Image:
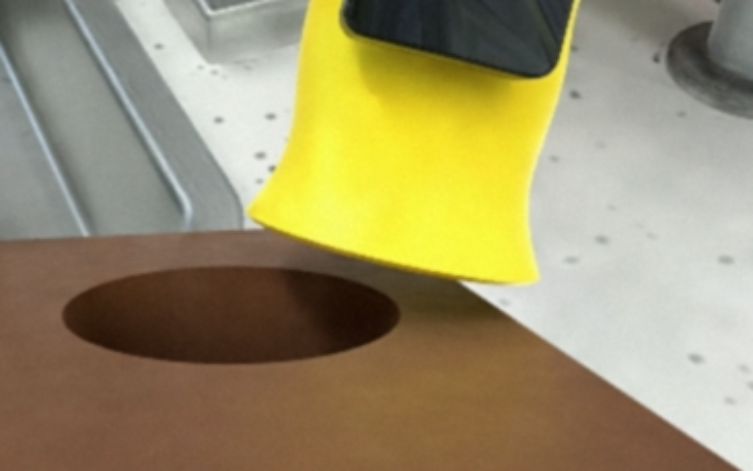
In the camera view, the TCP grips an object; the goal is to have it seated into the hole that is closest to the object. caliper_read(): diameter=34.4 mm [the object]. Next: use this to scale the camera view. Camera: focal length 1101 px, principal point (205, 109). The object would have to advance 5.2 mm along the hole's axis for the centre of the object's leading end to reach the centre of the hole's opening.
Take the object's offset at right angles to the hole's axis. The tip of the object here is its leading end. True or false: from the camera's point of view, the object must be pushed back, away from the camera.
False
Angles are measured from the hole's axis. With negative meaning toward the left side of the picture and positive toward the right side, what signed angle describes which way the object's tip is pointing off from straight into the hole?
-12°
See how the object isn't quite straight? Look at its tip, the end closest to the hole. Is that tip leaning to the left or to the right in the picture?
Left
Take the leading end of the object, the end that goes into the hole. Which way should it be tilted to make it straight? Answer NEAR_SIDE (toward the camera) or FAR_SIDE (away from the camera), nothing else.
FAR_SIDE
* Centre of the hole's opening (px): (230, 307)
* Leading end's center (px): (388, 246)
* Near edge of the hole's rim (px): (216, 364)
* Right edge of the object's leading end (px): (535, 279)
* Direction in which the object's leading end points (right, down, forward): [-0.21, 0.98, 0.03]
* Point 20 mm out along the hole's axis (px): (229, 130)
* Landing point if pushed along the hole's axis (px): (388, 289)
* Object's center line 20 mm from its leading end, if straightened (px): (389, 76)
